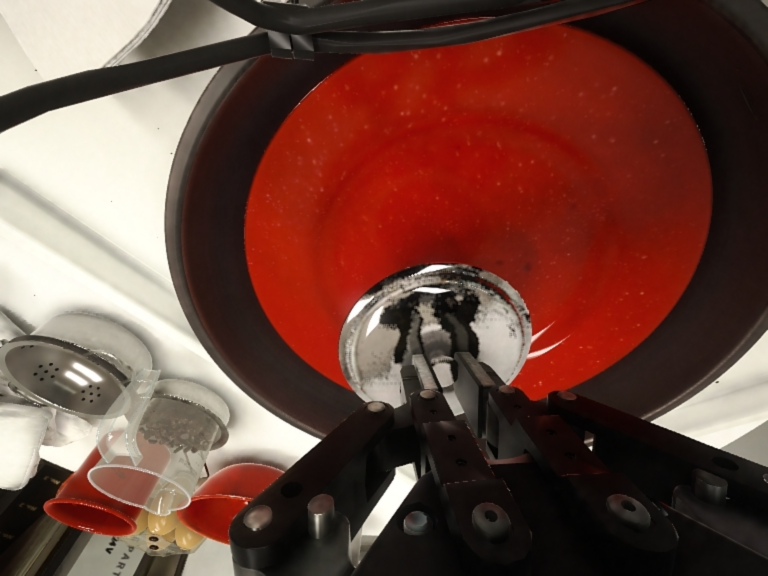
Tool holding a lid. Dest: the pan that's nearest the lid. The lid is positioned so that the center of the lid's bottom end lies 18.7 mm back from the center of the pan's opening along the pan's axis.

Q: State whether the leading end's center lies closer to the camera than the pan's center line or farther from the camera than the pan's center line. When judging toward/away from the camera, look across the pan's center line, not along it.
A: Closer

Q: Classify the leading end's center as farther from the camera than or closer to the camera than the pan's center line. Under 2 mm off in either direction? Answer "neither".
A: Closer

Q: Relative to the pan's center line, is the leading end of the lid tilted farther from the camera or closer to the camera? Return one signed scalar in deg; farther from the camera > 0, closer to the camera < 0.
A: 8

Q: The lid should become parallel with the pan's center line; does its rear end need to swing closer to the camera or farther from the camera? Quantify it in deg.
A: 8 degrees farther

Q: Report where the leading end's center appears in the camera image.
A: (435,349)

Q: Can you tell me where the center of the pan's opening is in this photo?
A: (457,327)

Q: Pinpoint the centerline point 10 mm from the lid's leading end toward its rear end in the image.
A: (439,362)

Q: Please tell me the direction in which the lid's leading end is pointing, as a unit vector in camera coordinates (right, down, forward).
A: [-0.06, -0.47, 0.88]

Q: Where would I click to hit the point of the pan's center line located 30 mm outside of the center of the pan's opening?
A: (463,370)

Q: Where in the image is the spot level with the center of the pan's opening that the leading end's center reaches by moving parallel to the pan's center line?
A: (433,324)

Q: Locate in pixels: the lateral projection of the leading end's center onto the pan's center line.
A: (460,353)

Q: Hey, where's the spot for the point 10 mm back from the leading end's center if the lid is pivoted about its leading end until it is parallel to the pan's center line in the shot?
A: (436,365)

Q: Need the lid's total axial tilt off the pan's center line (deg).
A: 12
